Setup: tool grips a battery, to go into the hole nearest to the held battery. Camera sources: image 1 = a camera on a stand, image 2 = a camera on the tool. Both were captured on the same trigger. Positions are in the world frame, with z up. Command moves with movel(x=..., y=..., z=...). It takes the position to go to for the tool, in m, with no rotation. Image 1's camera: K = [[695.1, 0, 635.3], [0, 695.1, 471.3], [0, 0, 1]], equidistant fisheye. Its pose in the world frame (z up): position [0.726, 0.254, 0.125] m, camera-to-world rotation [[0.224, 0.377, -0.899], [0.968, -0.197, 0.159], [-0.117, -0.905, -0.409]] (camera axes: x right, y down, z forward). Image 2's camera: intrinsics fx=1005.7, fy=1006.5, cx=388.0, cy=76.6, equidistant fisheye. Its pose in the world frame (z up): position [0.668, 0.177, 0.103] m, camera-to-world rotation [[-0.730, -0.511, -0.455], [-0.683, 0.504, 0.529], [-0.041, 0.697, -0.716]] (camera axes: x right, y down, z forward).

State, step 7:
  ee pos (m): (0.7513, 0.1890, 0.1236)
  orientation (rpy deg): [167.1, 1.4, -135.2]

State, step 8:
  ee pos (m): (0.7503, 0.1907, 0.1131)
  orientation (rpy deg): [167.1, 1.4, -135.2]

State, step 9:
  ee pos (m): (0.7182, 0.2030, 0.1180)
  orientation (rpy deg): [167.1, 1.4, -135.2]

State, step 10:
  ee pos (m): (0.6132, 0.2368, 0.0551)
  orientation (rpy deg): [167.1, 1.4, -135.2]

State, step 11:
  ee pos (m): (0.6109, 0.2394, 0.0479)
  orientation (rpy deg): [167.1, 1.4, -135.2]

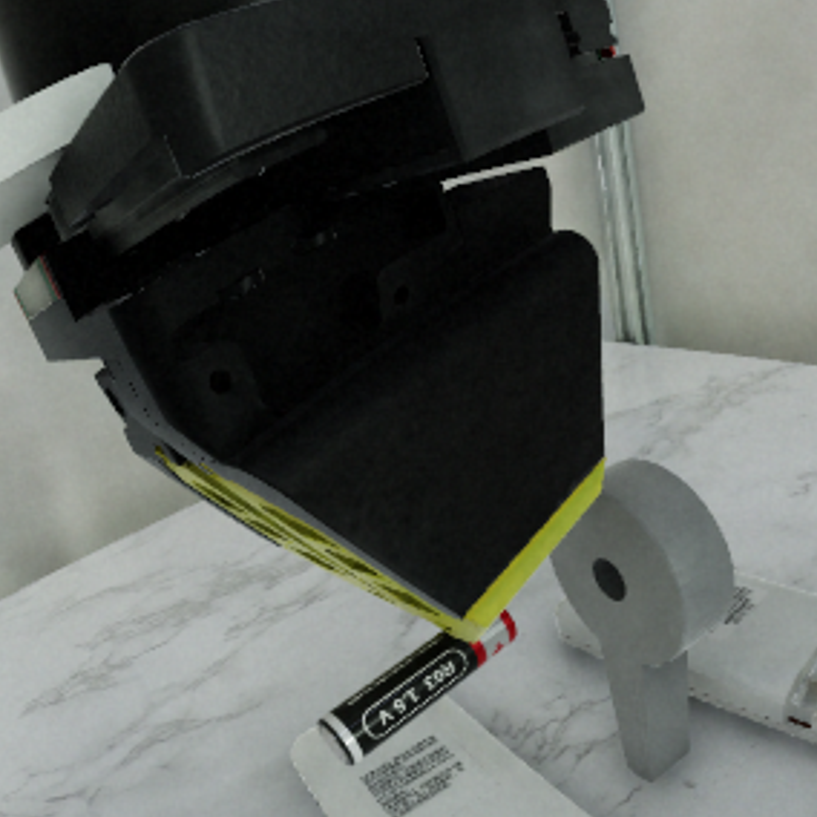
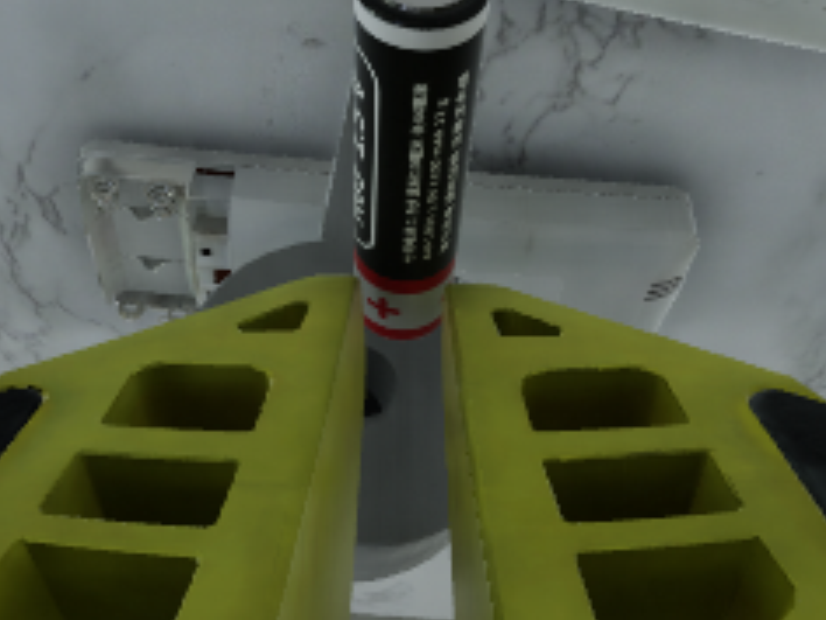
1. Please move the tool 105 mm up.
movel(x=0.6109, y=0.2394, z=0.1529)
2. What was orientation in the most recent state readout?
[167.1, 1.4, -135.2]
